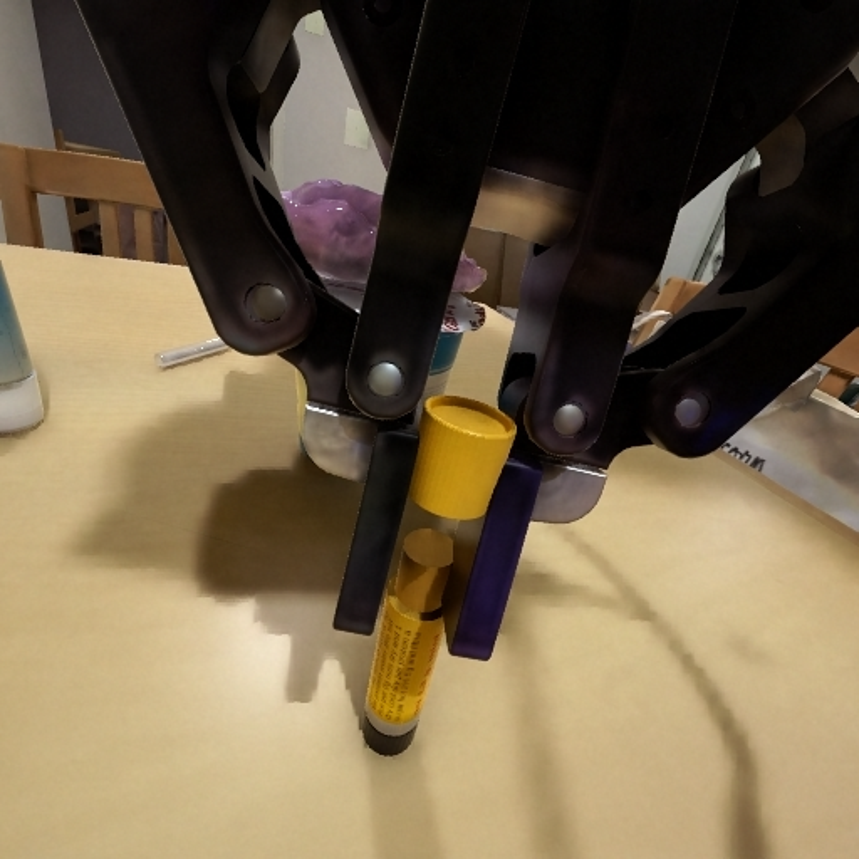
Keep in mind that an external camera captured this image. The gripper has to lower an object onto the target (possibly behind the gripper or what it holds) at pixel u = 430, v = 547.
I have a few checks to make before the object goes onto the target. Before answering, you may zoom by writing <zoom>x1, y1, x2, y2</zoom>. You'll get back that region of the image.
<zoom>200, 320, 570, 690</zoom>
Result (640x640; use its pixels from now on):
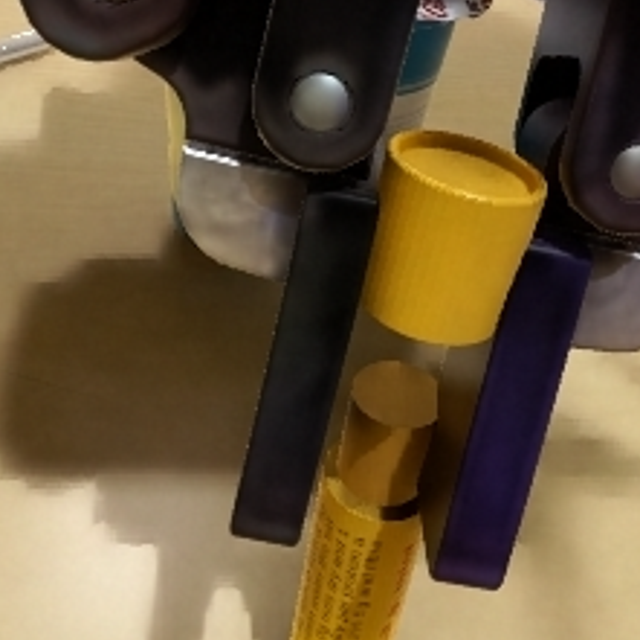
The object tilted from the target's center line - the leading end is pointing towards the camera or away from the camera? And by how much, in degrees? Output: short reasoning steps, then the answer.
Leading end at (426, 300)
10 mm back along its center line: (453, 212)
If it were straight, that would be at (446, 213)
The difference has a component of 2.8 px away from the camera
At about 4.87 px/mm, that's 2.8 / 4.87 = 0.6 mm
Its top leans asin(0.6 / 10) = 3° that way, so its leading end points towards the camera
So: Towards, 3 degrees
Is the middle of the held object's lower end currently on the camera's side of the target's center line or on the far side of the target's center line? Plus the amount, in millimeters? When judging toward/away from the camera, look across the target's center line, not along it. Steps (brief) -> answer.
Leading end at (426, 300), target at (399, 393)
Gap along the axis ≈ 19.7 mm
Pushed straight on, it lands at (391, 444)
Its miss has a component of 51.5 px towards the camera
Scale that way ≈ 6.08 px/mm
Offset = 51.5 / 6.08 = 8.5 mm
So: Camera's side, 8.5 mm
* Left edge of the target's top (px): (352, 381)
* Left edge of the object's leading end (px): (352, 278)
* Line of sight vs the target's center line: 49 degrees
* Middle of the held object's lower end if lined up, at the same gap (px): (431, 256)
